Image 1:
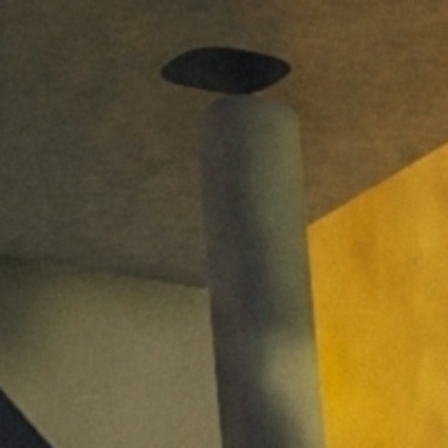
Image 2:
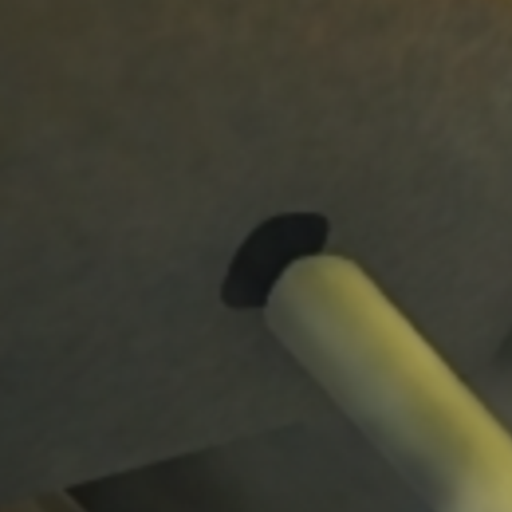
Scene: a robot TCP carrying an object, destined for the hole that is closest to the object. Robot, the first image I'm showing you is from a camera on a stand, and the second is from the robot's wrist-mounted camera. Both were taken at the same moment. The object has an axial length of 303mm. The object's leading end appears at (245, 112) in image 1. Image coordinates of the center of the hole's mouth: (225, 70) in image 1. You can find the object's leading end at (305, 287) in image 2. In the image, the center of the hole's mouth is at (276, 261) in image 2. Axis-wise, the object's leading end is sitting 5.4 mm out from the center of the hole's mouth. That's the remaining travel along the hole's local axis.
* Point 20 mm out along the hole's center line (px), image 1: (228, 239)
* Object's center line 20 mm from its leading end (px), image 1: (258, 272)
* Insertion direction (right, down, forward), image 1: [-0.04, -0.93, 0.37]
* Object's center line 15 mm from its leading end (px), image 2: (394, 386)
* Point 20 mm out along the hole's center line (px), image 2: (413, 384)
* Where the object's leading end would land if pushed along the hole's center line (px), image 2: (267, 253)
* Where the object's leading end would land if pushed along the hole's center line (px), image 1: (244, 67)
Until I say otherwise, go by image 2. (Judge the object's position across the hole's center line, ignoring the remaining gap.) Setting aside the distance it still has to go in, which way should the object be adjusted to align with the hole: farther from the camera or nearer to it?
Farther
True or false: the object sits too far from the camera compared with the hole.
False
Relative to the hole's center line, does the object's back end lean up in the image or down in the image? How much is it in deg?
5° down
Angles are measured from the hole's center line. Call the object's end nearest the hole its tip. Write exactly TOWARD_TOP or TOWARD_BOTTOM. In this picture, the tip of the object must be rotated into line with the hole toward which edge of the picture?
TOWARD_BOTTOM
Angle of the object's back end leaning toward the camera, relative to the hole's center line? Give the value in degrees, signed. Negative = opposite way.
6
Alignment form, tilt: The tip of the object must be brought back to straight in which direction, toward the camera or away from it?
The tip must be brought back 6° toward the camera.
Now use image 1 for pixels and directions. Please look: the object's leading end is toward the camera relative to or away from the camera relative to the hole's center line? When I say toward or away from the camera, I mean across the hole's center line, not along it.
Toward
